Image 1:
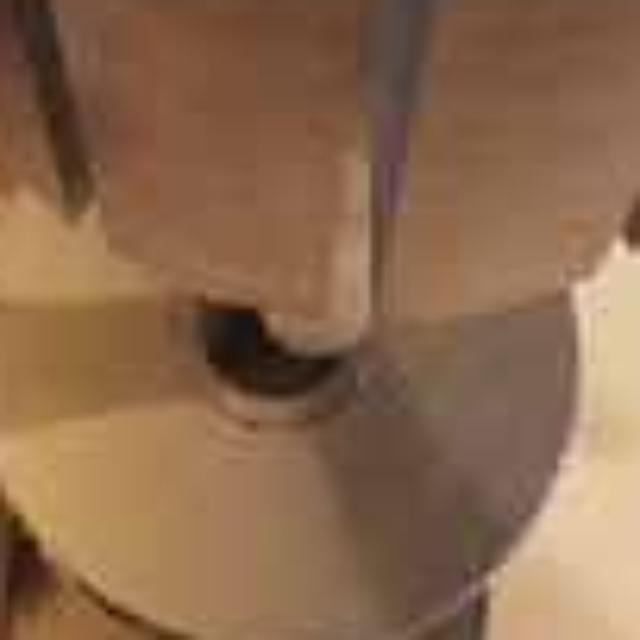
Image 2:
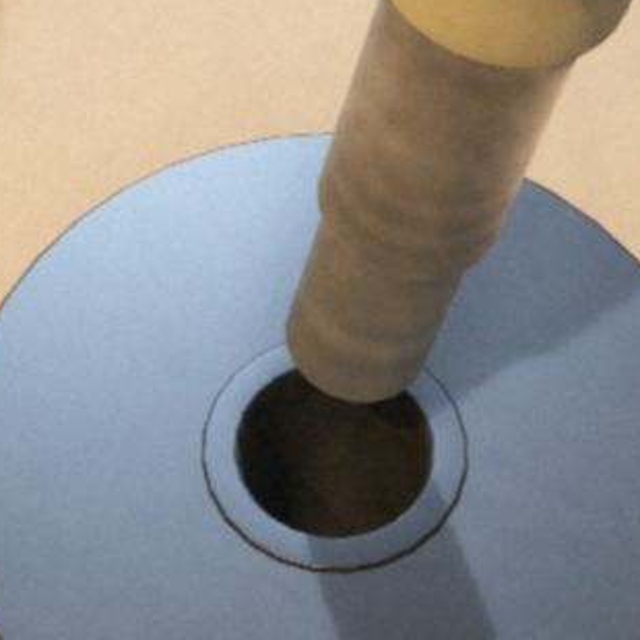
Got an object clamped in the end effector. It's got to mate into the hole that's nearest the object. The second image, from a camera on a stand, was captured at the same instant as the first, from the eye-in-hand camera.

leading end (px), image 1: [315, 299]
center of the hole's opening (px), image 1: [275, 322]
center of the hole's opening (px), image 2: [333, 448]
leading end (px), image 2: [353, 345]
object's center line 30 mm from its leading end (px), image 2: [446, 105]
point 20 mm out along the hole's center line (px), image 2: [332, 305]
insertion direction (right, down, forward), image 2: [0.10, 0.58, 0.81]
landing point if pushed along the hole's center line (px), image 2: [353, 406]
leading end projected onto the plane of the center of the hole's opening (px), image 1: [309, 345]
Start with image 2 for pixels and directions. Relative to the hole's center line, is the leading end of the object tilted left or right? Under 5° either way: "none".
left
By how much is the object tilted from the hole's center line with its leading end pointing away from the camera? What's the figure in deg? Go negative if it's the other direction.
0
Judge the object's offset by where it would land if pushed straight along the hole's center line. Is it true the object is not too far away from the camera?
No
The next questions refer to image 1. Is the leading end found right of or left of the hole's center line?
right
